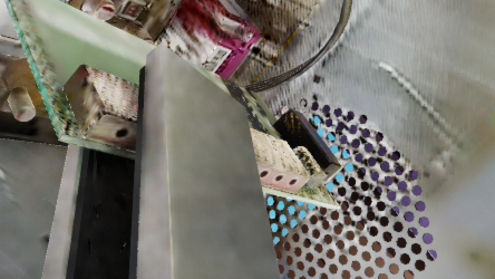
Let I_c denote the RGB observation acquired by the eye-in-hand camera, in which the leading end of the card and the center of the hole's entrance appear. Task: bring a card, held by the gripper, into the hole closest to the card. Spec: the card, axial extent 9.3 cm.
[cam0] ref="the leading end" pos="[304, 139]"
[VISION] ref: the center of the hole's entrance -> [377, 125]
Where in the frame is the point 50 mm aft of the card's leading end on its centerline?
[195, 94]

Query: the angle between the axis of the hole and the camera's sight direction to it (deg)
26 degrees

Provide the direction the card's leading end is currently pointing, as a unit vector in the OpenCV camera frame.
[0.62, 0.25, 0.75]

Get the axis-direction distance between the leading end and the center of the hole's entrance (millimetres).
66.3 mm

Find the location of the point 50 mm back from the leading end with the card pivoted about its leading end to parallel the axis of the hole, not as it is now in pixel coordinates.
[190, 116]

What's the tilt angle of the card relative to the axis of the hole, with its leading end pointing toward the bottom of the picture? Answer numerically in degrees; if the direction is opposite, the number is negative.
6

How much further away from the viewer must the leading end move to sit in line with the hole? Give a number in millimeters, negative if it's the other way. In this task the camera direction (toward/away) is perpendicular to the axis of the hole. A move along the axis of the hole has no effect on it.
10.6

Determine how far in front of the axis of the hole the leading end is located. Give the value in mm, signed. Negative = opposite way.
10.6
